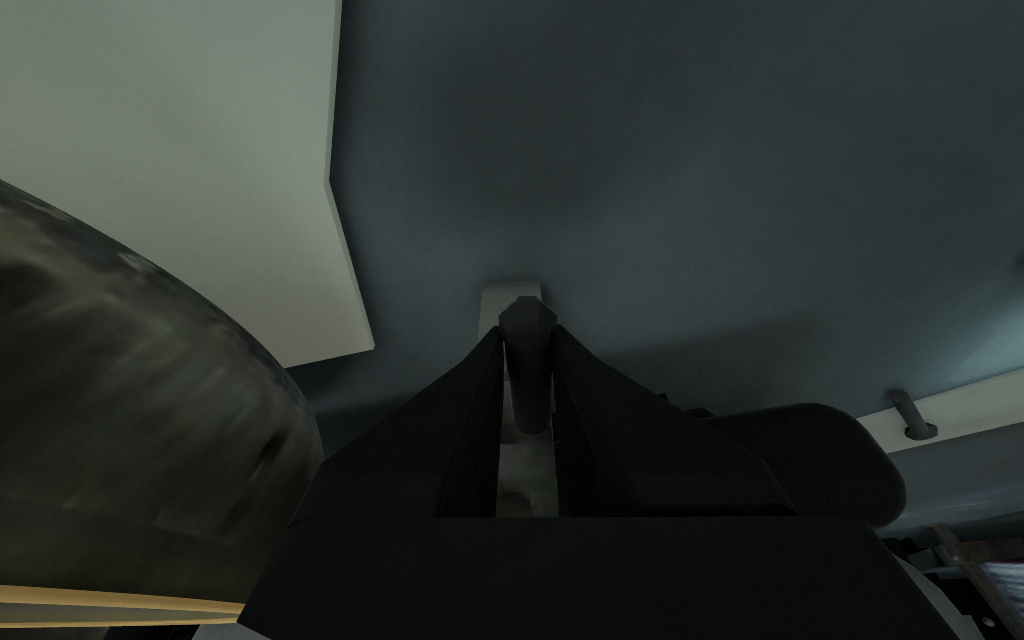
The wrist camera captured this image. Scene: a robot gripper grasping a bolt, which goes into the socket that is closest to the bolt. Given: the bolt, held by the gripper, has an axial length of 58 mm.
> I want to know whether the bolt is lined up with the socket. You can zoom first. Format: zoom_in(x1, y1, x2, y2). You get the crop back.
zoom_in(460, 280, 640, 460)
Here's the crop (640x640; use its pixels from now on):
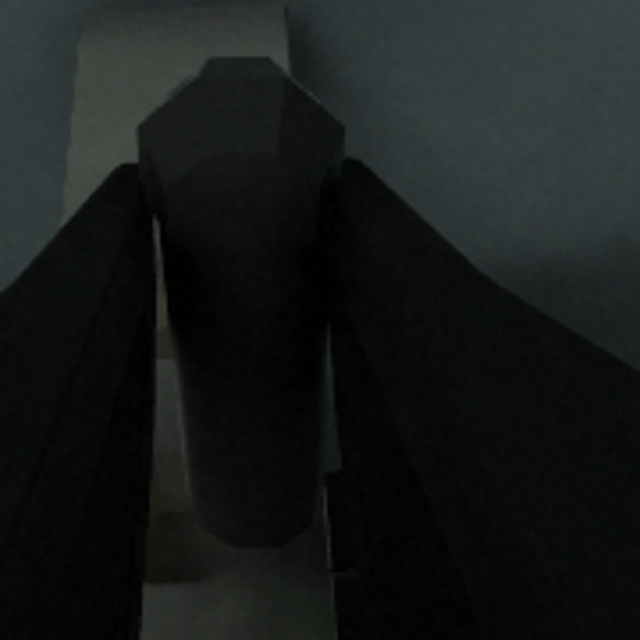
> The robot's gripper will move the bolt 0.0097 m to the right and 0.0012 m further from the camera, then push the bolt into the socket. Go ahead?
Not yet. That move goes the wrong way. Tilt the bolt's back end 9 degrees nearer to the camera, pivoting on its leading end. Move the bolt 0.0097 m to the left and 0.0012 m further from the camera. Then slide it straight in.
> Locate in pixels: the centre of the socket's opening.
(175, 514)
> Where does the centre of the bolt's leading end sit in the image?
(255, 490)
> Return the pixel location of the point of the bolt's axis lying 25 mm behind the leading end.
(250, 342)
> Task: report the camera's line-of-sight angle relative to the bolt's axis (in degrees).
36
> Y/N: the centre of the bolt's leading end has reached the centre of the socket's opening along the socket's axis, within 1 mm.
No
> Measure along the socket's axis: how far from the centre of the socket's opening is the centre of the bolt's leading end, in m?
0.0059 m
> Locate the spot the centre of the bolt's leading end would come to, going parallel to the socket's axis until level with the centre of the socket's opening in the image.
(257, 513)
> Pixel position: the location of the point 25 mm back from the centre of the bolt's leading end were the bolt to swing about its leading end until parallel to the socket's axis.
(247, 374)
